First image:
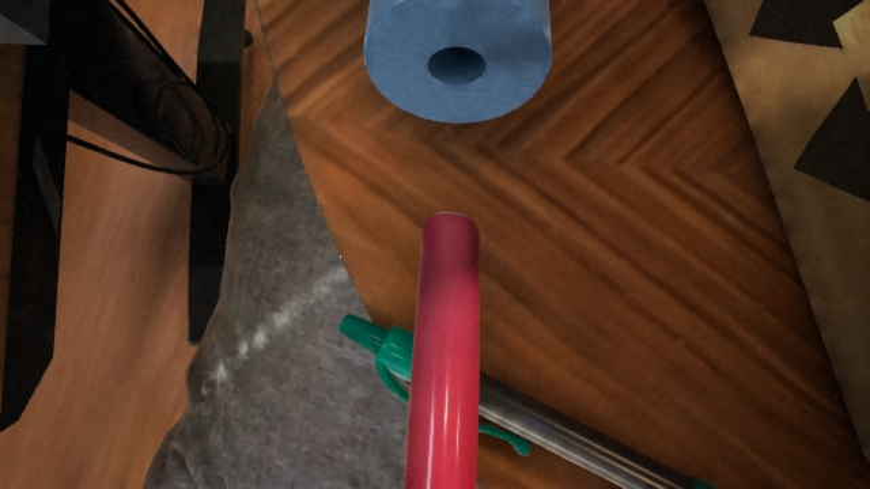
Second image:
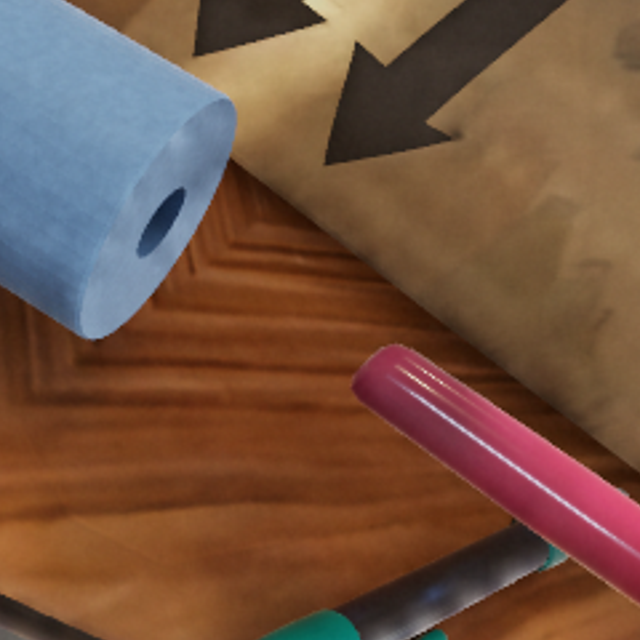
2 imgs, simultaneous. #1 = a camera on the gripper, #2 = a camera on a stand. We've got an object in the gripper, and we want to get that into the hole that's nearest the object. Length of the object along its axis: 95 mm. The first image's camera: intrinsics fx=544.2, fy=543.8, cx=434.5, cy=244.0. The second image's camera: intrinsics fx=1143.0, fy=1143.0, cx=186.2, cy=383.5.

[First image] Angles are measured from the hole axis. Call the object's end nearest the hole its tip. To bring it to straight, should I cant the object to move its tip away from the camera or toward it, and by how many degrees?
Tip away from the camera, 4.7°

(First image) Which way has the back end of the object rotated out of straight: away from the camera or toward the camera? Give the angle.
Away from the camera, 4.7°

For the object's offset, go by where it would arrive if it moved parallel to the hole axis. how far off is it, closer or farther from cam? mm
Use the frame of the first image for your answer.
farther, 2.3 mm

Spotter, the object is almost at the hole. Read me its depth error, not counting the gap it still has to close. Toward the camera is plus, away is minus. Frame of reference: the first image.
-2.3 mm

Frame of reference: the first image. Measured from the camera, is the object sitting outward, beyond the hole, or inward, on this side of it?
Outward
